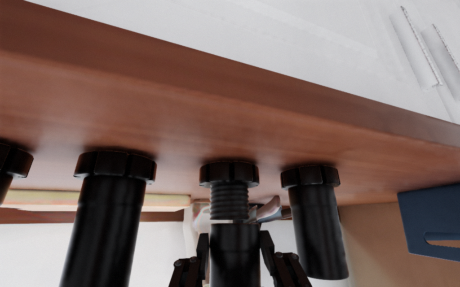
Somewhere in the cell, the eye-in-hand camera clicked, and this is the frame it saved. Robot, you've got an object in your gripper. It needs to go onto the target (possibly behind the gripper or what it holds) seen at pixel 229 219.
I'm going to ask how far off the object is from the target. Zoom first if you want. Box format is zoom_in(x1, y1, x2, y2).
zoom_in(170, 187, 270, 287)
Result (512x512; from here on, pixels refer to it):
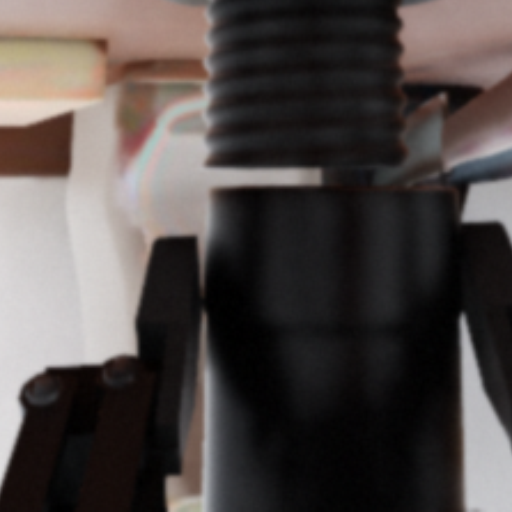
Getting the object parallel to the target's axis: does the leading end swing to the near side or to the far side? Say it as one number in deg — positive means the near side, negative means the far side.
0.1
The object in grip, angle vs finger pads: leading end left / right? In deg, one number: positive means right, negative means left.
1.7
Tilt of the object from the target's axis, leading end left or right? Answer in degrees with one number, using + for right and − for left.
0.9
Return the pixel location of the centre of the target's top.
(303, 168)
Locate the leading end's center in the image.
(332, 187)
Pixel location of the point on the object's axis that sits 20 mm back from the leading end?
(333, 317)
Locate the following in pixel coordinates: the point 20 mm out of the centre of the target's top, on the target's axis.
(304, 299)
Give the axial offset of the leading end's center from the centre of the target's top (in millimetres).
3.0 mm
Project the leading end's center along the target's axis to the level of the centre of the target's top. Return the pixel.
(332, 168)
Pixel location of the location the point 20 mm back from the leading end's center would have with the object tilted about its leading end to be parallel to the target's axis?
(334, 317)
